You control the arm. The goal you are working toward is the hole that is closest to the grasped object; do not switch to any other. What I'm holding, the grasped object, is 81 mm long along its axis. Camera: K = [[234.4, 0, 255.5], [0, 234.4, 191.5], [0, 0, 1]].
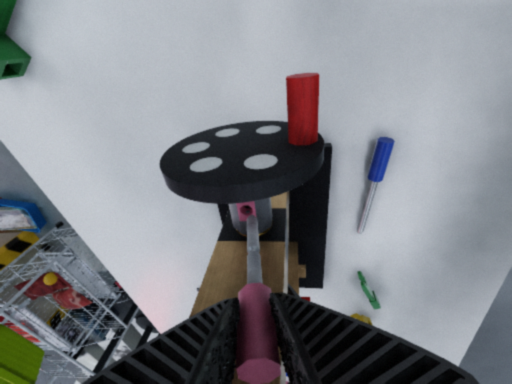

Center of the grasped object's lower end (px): (251, 216)
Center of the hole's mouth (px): (246, 210)
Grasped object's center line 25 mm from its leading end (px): (253, 243)
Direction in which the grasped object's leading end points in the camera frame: [-0.04, -0.43, 0.90]
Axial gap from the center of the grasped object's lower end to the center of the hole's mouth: 4.7 mm
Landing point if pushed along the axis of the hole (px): (253, 211)
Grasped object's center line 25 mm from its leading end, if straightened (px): (244, 248)
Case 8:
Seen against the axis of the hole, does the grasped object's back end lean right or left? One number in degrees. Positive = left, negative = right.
-8
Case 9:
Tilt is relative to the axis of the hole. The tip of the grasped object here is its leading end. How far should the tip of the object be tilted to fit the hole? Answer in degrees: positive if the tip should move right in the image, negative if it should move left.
+8°
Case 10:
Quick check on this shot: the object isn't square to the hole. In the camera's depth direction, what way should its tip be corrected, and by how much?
Toward the camera, 10°
